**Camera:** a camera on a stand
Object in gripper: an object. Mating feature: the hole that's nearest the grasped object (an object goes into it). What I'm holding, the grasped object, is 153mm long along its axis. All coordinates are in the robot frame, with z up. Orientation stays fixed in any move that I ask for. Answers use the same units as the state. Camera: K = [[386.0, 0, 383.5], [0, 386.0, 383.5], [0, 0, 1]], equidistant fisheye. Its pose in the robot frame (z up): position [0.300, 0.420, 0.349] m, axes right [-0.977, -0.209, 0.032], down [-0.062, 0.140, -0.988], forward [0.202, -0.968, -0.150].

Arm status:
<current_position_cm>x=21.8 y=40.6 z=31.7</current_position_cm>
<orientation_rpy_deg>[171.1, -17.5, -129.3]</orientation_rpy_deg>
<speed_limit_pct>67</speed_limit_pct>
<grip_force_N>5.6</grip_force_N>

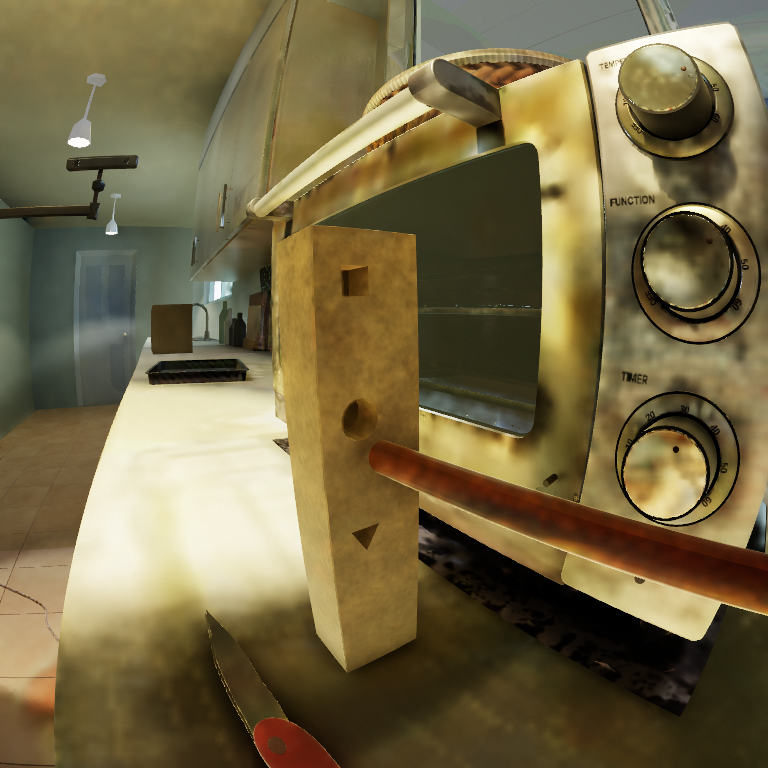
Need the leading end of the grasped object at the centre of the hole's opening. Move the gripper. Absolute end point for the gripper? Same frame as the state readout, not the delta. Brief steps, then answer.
Now at x=21.8 y=40.6 z=31.7
Move by x=0.6 y=-0.3 z=0.9
x: 21.8 + 0.6 = 22.4
y: 40.6 - 0.3 = 40.3
z: 31.7 + 0.9 = 32.6
Final answer: x=22.4 y=40.3 z=32.6
